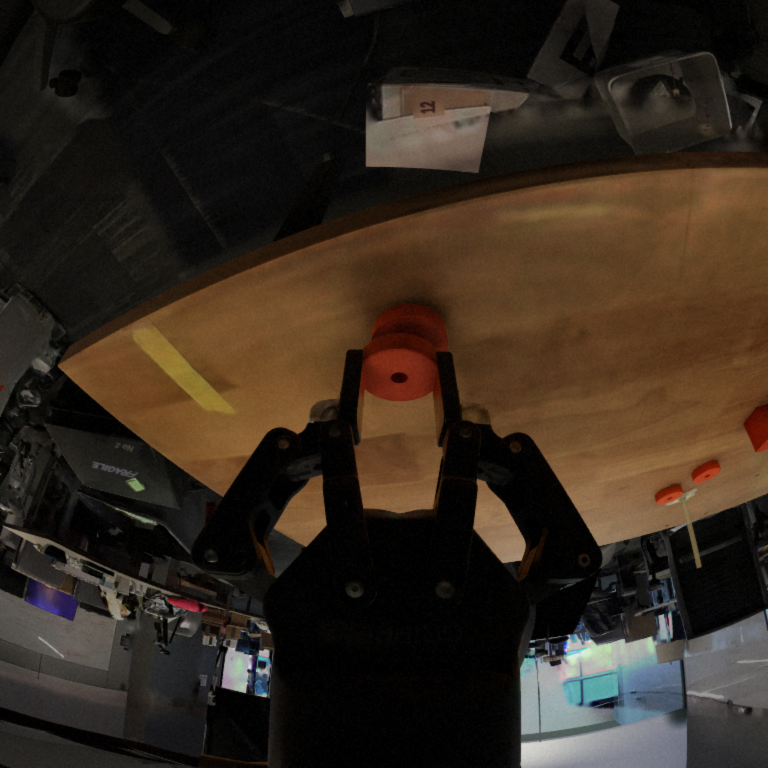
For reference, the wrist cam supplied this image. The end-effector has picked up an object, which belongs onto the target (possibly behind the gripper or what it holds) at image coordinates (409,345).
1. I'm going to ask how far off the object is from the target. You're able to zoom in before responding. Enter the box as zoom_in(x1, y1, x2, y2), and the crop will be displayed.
zoom_in(310, 260, 490, 440)
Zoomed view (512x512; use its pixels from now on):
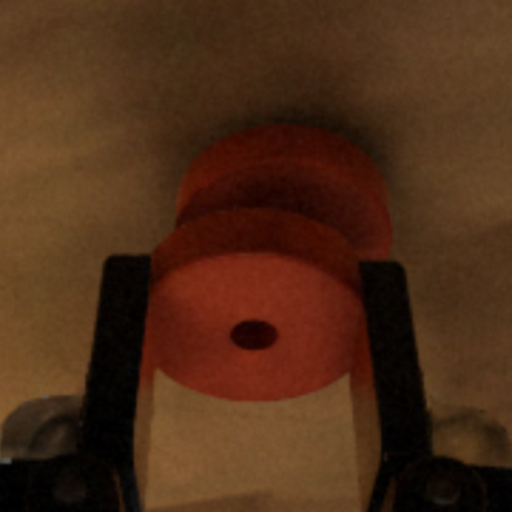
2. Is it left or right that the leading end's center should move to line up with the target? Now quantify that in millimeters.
Right, 4.7 mm
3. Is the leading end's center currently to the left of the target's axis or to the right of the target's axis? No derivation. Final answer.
Left
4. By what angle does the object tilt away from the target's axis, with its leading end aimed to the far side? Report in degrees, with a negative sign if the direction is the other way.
-1.2
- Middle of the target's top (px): x=283, y=244
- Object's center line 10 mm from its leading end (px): x=254, y=334
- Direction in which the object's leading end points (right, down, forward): [0.03, -0.78, 0.62]
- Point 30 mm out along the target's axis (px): x=285, y=385
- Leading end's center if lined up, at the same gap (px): x=284, y=285
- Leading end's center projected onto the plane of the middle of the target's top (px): x=255, y=245
